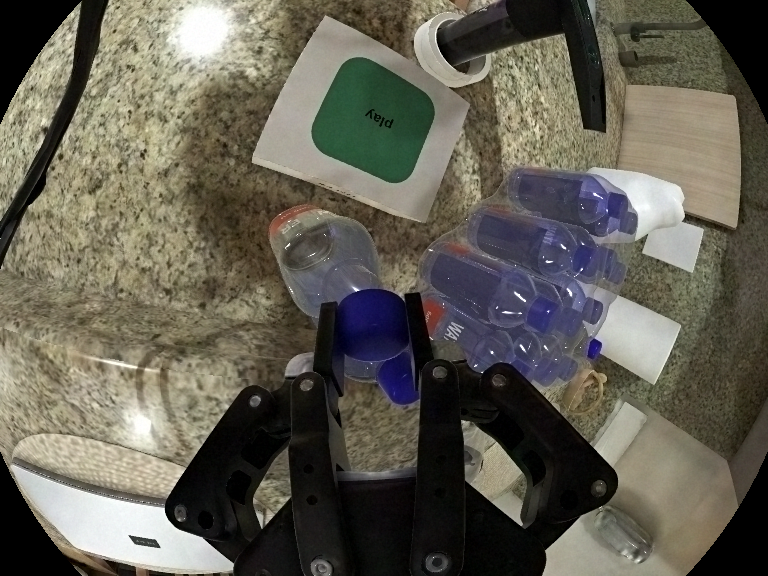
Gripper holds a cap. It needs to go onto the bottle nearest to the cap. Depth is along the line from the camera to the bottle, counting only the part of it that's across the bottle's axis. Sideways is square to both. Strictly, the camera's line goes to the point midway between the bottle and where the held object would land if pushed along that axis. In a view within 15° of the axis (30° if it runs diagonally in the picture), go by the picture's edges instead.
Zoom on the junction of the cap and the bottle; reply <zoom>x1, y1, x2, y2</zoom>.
<zoom>280, 220, 420, 360</zoom>
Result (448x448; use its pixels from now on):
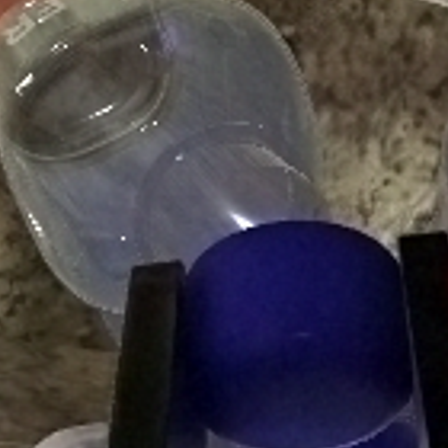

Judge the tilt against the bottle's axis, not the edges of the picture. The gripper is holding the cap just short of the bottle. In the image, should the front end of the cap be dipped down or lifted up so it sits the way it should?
down

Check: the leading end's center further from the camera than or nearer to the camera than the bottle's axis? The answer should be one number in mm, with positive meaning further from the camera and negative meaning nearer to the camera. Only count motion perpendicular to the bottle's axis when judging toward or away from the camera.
+2.0

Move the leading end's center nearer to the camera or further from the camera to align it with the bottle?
Nearer
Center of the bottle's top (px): (258, 247)
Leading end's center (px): (293, 289)
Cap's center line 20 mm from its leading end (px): (301, 413)
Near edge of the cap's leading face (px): (224, 235)
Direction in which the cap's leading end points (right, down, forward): [-0.08, -0.75, 0.65]
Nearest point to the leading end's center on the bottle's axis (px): (289, 277)
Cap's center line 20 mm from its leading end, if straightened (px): (359, 354)
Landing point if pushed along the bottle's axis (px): (263, 259)
